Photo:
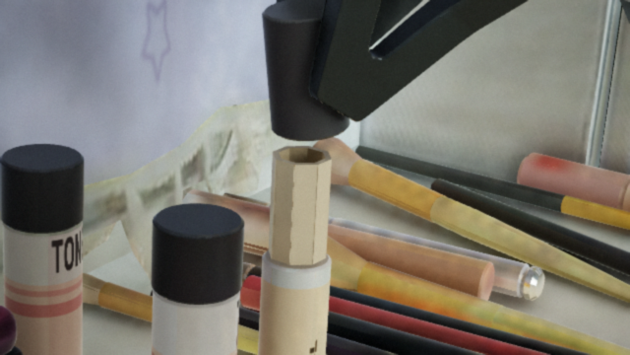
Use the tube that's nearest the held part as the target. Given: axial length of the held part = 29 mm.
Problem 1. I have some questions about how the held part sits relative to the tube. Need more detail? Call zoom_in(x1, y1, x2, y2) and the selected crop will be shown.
zoom_in(180, 0, 440, 260)
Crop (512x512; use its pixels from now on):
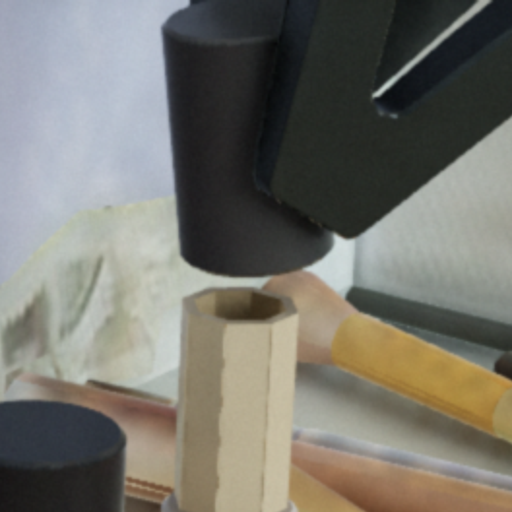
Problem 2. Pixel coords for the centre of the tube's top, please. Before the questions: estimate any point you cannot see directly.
(240, 305)
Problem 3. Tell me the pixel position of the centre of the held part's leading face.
(257, 251)
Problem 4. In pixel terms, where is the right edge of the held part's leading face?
(335, 246)
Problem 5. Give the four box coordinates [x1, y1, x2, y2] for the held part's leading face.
[180, 224, 334, 280]
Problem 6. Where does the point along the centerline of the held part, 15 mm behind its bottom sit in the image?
(248, 132)
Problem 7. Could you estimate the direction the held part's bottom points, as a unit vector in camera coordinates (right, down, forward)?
[0.07, 0.92, 0.39]
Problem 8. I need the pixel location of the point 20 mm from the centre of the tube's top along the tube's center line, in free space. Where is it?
(249, 144)
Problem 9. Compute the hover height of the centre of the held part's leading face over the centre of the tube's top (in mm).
6.5
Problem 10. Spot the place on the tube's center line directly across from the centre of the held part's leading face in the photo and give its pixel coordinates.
(243, 253)
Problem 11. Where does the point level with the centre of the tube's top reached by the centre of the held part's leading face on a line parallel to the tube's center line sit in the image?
(254, 302)
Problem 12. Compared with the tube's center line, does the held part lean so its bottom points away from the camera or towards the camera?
away
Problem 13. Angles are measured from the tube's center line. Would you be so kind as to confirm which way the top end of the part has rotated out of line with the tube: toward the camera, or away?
Toward
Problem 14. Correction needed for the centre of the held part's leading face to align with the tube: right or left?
left
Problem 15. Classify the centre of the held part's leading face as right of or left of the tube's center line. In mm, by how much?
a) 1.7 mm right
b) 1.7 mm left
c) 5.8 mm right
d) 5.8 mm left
a
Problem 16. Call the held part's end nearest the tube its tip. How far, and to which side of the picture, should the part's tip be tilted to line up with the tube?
7° to the left
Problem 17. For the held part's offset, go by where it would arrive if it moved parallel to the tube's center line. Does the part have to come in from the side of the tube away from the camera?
Yes
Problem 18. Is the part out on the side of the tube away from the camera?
Yes
